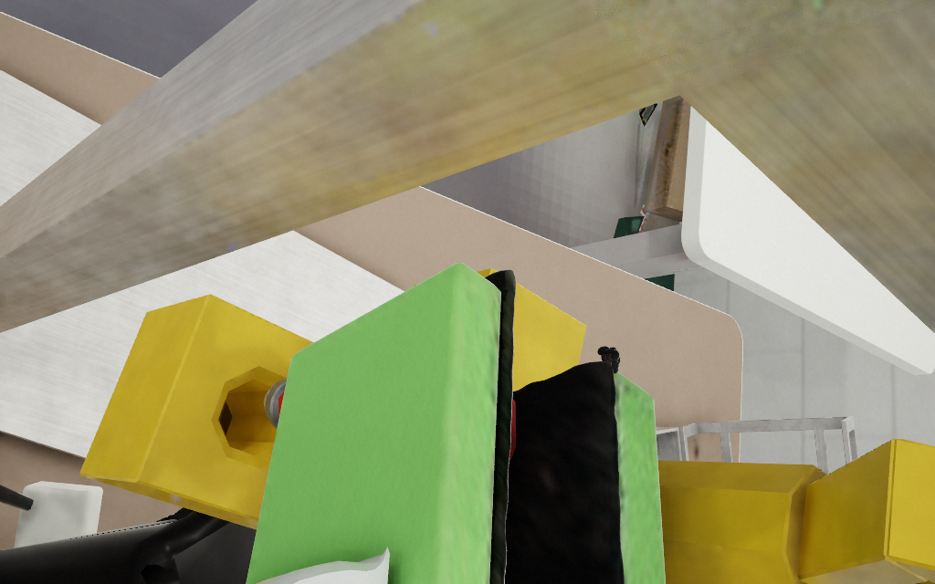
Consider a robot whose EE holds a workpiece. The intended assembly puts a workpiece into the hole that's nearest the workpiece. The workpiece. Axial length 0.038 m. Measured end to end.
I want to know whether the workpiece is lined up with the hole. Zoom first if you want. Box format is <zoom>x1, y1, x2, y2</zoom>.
<zoom>120, 260, 360, 500</zoom>
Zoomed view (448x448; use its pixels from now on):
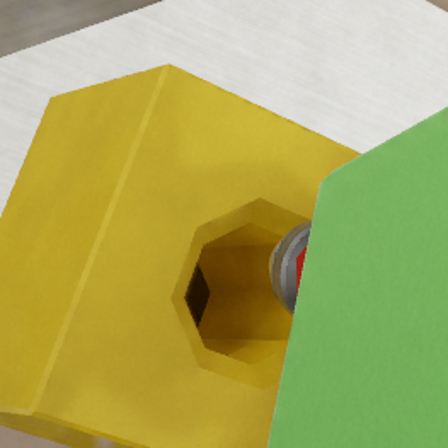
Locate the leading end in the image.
[293, 263]
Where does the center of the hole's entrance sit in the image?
[261, 293]
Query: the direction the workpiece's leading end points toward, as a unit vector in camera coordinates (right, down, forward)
[-0.61, -0.02, 0.79]
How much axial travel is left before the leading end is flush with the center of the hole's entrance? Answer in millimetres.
1 mm
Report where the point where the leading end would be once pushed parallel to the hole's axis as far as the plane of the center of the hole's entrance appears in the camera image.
[287, 263]
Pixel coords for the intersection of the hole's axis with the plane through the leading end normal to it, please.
[267, 292]
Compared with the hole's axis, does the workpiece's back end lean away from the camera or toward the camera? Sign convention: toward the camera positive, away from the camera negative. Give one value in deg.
2.9
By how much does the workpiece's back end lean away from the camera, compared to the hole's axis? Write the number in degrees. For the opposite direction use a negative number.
-2.9
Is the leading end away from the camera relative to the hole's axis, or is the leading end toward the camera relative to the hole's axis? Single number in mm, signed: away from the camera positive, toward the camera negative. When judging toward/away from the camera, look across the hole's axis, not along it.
2
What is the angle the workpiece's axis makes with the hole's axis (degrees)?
8.5
